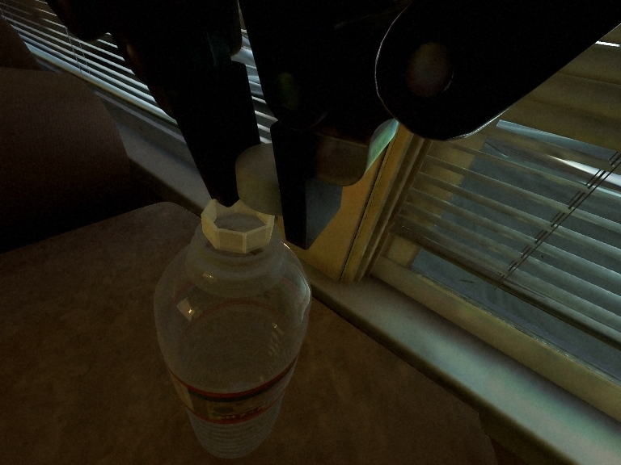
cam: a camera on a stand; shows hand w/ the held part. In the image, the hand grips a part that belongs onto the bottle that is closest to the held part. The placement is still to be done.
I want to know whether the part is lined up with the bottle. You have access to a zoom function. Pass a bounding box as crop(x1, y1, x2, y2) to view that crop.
crop(200, 80, 440, 320)
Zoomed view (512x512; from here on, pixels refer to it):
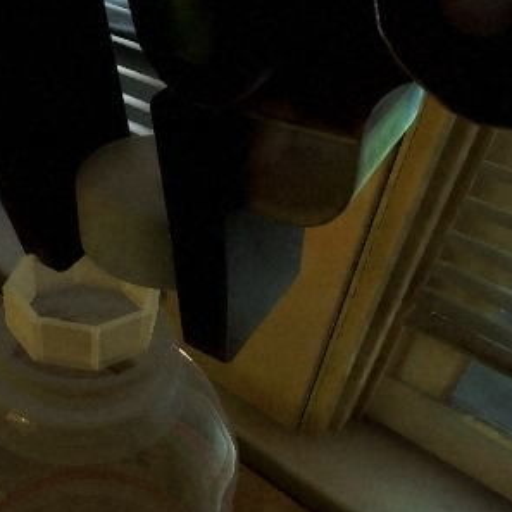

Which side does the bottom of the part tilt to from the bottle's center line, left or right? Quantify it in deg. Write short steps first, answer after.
Bottom at (173, 234)
10 mm back along its center line: (174, 176)
If it were straight, that would be at (181, 174)
The difference has a component of 6.9 px left
At about 6.96 px/mm, that's 6.9 / 6.96 = 1.0 mm
Its upper end leans asin(1.0 / 10) = 6° that way, so its bottom points right
Answer: 6 deg right

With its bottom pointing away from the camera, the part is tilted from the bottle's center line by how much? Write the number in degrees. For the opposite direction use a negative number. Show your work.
If it were straight, the part would be seen about 60° from end-on
It's seen about 57° from end-on
Its upper end leans 60 - 57 = 3° towards the camera, so its bottom points away from the camera
Answer: 3

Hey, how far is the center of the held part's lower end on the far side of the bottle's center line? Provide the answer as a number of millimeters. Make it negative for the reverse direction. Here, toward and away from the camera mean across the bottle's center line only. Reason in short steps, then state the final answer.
Bottom at (173, 234), bottle at (85, 283)
Gap along the axis ≈ 6.1 mm
Pushed straight on, it lands at (169, 267)
Its miss has a component of 23.0 px away from the camera
Scale that way ≈ 3.6 px/mm
Offset = 23.0 / 3.6 = 6.4 mm
Answer: 6.4
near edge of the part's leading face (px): (175, 292)
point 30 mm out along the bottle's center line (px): (87, 70)
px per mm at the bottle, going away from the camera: 3.9
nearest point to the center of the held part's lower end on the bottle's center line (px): (86, 248)
